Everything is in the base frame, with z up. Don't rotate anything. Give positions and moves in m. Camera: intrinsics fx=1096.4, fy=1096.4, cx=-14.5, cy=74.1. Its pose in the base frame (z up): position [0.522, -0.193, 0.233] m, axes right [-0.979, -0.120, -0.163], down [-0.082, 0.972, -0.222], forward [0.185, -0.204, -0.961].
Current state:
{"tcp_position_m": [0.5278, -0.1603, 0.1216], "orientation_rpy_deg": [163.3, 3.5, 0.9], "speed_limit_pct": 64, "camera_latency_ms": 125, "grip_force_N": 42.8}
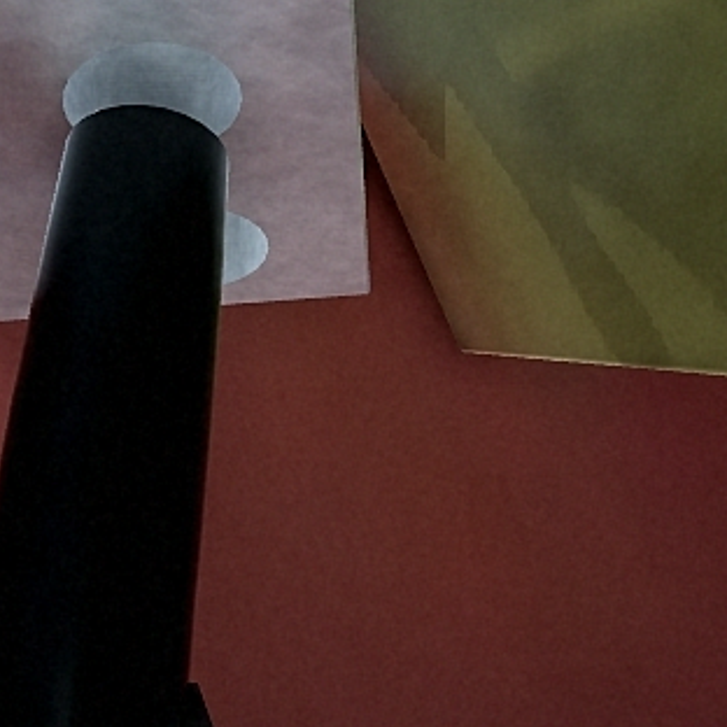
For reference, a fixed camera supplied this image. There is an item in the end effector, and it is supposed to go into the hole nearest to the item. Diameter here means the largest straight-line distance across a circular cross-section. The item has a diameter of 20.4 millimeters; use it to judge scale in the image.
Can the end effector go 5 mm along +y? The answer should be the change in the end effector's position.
[0.0000, 0.0050, 0.0000]
